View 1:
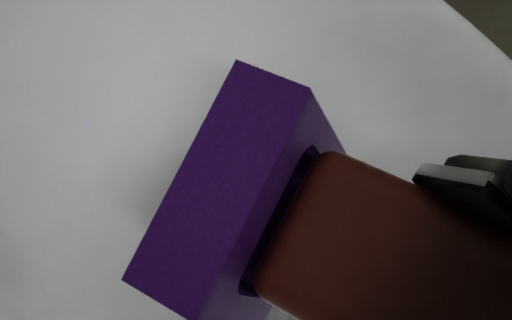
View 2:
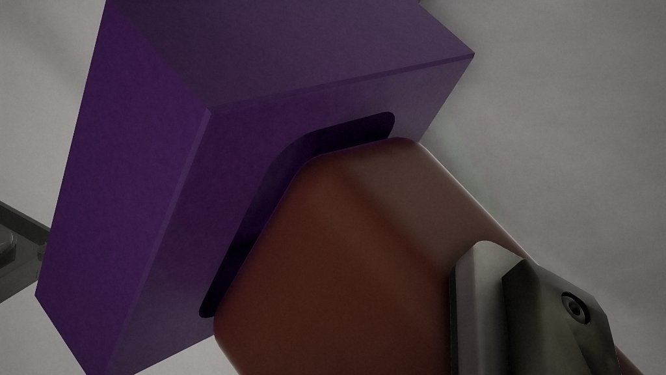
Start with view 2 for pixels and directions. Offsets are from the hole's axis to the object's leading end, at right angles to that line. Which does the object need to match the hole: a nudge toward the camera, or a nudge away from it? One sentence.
It needs a nudge away from the camera.

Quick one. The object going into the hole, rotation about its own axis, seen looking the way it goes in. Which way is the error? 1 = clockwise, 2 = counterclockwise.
1

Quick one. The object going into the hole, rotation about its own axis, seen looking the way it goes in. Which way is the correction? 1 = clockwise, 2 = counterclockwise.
2

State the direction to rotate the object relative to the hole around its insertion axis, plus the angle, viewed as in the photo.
counterclockwise, 2.5°

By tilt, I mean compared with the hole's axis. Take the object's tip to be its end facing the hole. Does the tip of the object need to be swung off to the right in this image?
No.
